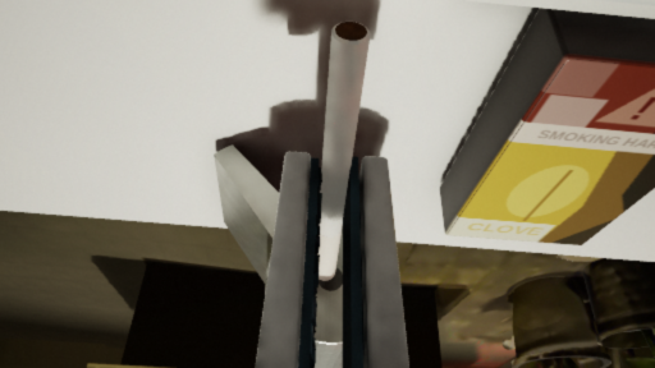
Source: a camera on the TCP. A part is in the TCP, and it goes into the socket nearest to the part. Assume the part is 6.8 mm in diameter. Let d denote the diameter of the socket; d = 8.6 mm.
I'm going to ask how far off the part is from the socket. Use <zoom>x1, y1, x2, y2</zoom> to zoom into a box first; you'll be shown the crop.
<zoom>270, 190, 400, 320</zoom>
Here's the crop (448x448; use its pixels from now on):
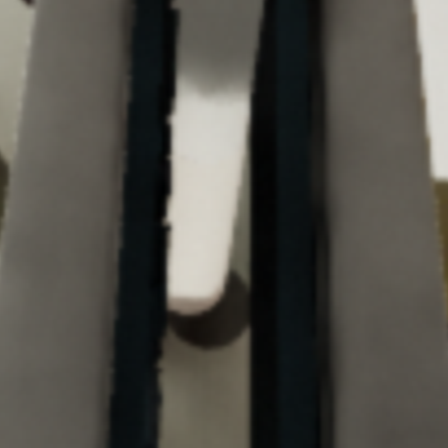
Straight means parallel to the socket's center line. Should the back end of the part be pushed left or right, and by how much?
Right, 5°
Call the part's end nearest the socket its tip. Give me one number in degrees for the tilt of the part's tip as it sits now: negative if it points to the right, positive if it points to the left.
-5°
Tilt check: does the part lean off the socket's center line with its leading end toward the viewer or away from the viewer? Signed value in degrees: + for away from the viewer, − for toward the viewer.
-4
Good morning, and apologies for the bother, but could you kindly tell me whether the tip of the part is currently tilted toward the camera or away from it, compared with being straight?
Toward
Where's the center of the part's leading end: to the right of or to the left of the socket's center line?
left
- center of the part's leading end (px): x=188, y=282
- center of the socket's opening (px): x=207, y=304
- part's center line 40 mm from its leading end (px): x=216, y=23
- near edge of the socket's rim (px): x=195, y=347
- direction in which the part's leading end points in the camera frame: [-0.06, 0.62, 0.78]
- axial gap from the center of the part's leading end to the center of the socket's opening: 3.5 mm
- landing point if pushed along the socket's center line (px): x=184, y=296
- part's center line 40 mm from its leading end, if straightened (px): x=247, y=67
